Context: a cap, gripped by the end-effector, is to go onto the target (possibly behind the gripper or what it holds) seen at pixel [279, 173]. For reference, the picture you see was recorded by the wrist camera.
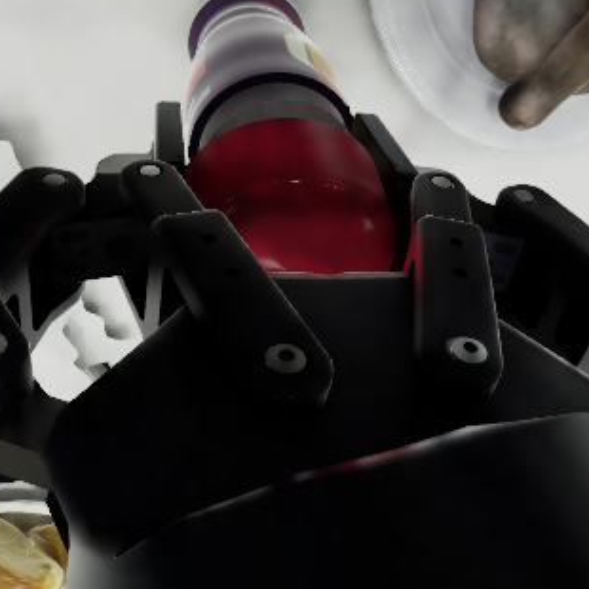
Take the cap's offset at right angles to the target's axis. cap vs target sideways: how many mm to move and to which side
2 mm, right

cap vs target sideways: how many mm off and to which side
2 mm, left

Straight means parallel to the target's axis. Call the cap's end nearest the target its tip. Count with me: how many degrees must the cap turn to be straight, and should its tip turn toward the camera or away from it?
8 degrees, away from the camera.

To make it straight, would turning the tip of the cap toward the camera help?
No
